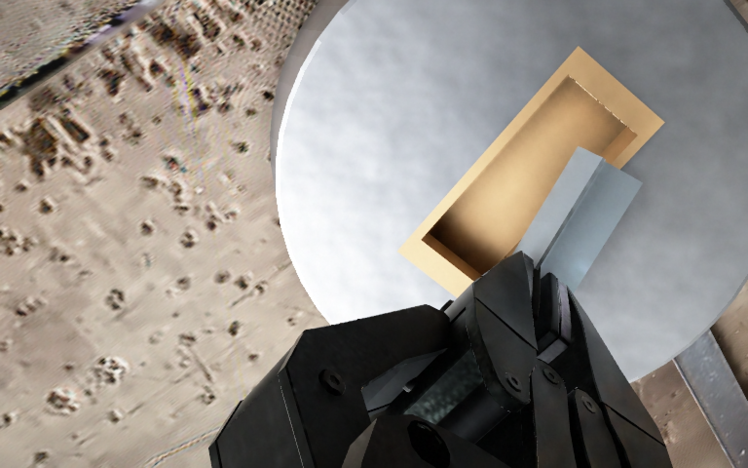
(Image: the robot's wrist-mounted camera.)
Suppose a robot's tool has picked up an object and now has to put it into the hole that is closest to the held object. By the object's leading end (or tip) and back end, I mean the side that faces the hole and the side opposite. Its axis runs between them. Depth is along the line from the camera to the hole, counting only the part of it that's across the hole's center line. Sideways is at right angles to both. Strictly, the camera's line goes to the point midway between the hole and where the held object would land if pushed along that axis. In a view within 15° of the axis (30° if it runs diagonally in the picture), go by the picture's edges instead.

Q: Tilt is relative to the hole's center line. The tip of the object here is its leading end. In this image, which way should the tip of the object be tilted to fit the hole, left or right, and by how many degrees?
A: Right, 7 degrees
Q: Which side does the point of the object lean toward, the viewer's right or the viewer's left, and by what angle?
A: The viewer's left, 7°
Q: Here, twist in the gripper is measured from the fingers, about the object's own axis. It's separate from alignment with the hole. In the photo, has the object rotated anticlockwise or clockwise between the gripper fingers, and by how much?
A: It has rotated 10° anticlockwise between the fingers.
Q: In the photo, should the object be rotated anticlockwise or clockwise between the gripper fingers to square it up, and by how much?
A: It should be rotated 10° clockwise between the fingers.
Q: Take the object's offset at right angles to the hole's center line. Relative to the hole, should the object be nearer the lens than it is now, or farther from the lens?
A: Nearer
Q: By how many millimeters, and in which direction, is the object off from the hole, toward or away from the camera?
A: 12 mm away from the camera
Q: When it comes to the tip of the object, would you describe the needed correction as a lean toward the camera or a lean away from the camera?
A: Toward
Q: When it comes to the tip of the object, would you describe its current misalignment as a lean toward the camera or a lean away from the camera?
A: Away
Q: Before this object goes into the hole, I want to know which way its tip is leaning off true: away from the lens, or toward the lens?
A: Away from the lens
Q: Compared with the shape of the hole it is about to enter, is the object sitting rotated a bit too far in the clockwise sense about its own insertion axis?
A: No
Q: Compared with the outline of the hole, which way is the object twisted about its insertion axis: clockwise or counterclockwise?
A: It's twisted counterclockwise.
